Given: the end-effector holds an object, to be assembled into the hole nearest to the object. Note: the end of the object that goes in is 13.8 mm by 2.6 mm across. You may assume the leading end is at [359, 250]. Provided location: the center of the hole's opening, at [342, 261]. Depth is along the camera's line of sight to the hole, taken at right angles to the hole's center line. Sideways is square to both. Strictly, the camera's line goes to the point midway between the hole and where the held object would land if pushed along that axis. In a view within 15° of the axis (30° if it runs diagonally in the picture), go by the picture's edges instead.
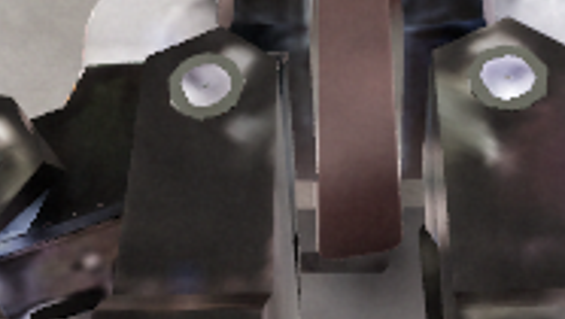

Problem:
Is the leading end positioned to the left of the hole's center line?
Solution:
no
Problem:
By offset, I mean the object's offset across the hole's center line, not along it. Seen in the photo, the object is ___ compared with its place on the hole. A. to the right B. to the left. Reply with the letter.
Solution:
A
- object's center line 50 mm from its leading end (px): [352, 59]
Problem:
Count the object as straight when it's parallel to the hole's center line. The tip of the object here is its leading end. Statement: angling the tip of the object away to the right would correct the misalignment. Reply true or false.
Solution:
true
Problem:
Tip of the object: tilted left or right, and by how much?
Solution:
Left by 11°
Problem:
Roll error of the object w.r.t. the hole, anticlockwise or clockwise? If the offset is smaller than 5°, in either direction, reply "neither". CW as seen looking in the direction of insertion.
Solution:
anticlockwise
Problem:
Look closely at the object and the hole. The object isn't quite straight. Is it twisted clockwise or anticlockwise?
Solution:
anticlockwise
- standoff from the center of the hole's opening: 2.6 mm
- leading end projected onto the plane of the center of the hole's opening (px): [363, 258]
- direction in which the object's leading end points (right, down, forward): [0.11, 0.53, 0.84]
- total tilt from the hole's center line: 12°
